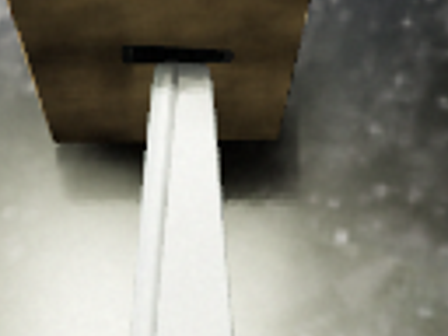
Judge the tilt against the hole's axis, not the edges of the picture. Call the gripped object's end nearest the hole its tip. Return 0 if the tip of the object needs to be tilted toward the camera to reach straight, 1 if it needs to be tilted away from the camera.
1
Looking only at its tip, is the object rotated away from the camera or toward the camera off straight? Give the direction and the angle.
Toward the camera, 9°
